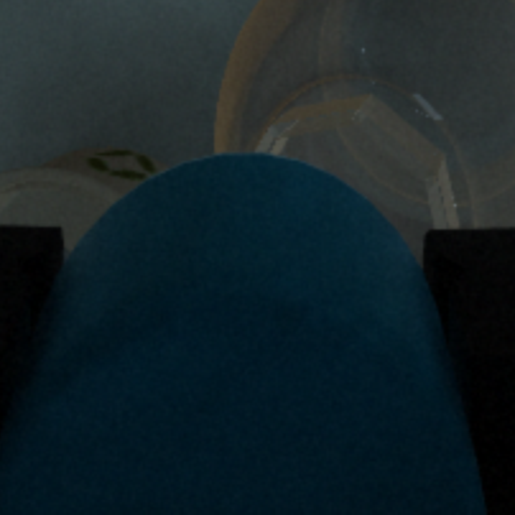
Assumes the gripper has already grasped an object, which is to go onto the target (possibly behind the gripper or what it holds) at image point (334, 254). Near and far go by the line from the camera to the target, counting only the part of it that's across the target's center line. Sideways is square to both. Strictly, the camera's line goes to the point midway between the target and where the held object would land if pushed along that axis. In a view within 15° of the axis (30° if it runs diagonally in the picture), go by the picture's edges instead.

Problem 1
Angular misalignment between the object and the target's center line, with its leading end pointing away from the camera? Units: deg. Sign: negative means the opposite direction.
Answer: -8
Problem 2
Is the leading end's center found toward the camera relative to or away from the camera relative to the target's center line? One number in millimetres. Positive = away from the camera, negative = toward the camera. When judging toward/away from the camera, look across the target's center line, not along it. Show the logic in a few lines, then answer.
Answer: Leading end at [239, 364], target at [334, 254]
Gap along the axis ≈ 26.4 mm
Pushed straight on, it lands at [306, 253]
Its miss has a component of 19.8 px away from the camera
Scale that way ≈ 11.12 px/mm
Offset = 19.8 / 11.12 = 1.8 mm
Final answer: +1.8
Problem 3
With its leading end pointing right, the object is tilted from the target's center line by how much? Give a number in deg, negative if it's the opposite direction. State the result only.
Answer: -22
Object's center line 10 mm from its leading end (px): [234, 493]
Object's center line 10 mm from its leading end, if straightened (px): [199, 429]
